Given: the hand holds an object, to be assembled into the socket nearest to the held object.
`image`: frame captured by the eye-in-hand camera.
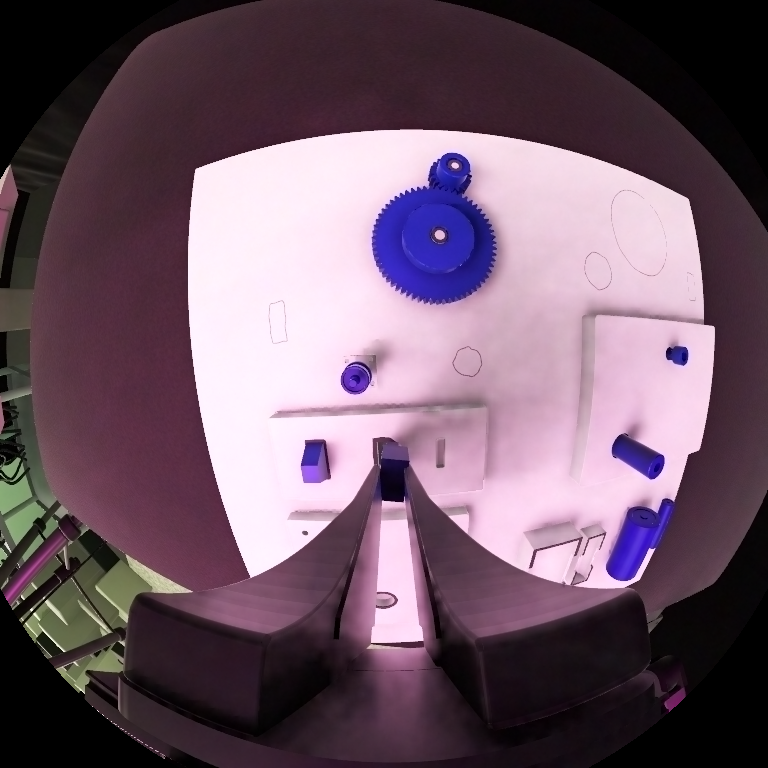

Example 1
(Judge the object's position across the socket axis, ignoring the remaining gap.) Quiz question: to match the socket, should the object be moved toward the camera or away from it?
Away from it
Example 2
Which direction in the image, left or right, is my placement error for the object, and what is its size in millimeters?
Right, 3.2 mm
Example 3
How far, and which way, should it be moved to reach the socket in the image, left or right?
3.2 mm left
